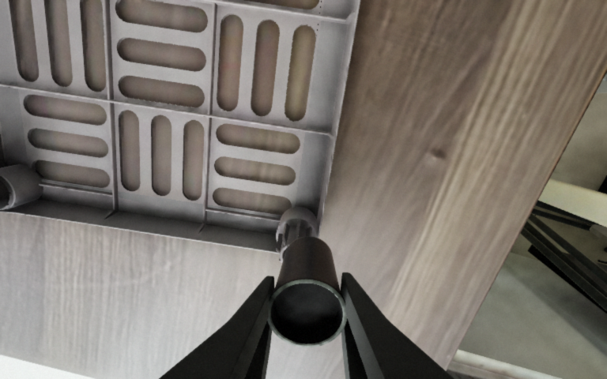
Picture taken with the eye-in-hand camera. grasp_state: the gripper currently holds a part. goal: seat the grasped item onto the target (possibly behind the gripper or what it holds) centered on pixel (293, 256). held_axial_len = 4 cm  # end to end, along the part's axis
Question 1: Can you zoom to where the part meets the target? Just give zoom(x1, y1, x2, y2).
zoom(240, 210, 360, 330)
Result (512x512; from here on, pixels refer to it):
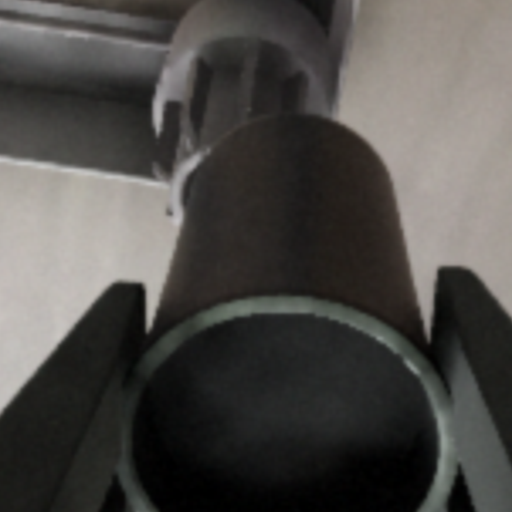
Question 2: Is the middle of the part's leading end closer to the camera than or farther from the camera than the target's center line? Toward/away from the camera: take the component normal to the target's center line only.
Closer
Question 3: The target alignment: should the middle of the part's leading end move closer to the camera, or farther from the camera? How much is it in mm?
Farther, 3 mm
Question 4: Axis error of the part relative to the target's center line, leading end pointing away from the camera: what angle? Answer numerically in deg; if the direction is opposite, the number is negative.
0
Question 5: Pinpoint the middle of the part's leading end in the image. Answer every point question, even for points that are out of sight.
(293, 198)
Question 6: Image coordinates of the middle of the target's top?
(228, 197)
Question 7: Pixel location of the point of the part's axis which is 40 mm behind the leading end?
(284, 448)
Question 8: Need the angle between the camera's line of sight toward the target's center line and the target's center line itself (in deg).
30 degrees
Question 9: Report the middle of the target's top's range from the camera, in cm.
14.3 cm
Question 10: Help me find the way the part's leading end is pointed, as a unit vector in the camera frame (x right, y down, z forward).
[0.03, -0.27, 0.96]
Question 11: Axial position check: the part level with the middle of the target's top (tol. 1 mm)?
No
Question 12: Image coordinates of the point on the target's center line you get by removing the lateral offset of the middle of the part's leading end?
(225, 218)
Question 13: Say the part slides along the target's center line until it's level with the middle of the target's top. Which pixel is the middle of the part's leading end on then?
(294, 178)
